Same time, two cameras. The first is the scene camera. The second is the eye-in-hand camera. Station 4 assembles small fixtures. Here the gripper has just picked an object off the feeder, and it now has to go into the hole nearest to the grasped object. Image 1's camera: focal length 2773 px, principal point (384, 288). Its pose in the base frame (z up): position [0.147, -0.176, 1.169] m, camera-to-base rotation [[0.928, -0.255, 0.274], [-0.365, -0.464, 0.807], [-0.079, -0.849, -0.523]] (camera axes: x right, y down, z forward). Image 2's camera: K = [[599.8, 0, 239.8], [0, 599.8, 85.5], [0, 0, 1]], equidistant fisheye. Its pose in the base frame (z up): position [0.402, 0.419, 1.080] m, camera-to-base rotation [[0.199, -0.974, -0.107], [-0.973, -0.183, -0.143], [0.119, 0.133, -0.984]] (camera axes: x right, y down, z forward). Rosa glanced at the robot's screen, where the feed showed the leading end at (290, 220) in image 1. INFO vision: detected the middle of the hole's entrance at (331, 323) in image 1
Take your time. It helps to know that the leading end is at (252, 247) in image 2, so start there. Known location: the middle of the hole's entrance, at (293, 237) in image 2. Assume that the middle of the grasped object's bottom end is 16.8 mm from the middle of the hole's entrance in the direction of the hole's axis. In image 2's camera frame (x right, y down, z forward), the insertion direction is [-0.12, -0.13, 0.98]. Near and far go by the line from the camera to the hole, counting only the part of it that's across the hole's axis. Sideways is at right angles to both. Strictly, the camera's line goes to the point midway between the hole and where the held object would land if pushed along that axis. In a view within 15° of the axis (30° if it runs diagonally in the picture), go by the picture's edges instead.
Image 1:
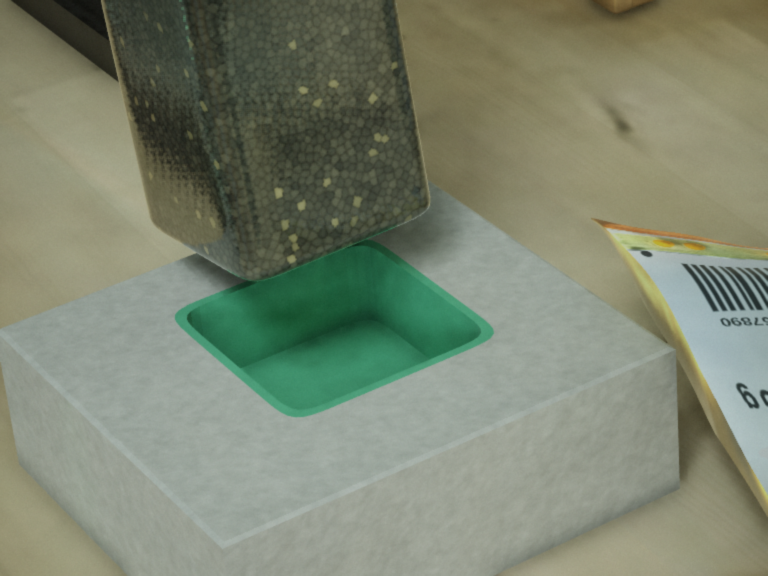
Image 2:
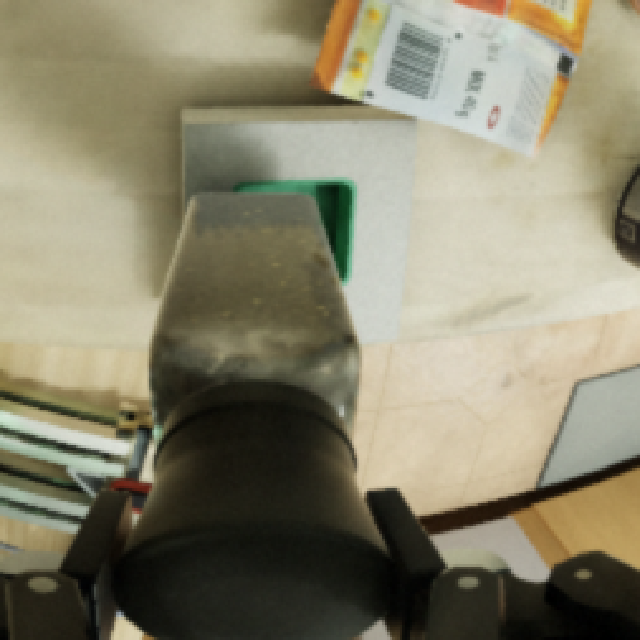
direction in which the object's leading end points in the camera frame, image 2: [0.02, -0.15, 0.99]
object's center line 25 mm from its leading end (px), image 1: (271, 122)
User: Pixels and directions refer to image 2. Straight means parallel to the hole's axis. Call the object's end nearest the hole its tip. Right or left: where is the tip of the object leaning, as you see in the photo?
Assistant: right
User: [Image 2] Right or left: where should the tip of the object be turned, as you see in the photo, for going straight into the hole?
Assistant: left
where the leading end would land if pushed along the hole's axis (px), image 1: (297, 281)
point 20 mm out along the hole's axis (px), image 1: (324, 250)
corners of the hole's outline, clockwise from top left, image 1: (177, 314), (364, 240), (491, 333), (295, 415)
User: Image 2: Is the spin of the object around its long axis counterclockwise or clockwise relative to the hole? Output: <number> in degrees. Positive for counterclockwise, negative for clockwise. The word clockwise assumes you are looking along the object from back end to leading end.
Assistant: 0
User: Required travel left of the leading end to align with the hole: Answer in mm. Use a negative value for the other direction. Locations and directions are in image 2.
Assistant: -18.3
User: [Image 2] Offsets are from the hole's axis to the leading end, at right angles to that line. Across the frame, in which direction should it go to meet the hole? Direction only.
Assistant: right
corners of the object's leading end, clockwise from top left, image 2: (190, 191), (315, 192), (310, 297), (193, 296)
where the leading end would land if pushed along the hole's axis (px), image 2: (247, 232)
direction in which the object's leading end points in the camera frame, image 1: [0.17, 0.89, 0.43]
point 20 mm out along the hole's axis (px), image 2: (302, 255)
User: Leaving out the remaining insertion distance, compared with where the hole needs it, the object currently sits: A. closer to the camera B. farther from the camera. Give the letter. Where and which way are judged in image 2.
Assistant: A
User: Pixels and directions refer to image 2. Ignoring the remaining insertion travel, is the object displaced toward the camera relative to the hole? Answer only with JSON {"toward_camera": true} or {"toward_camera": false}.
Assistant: {"toward_camera": true}
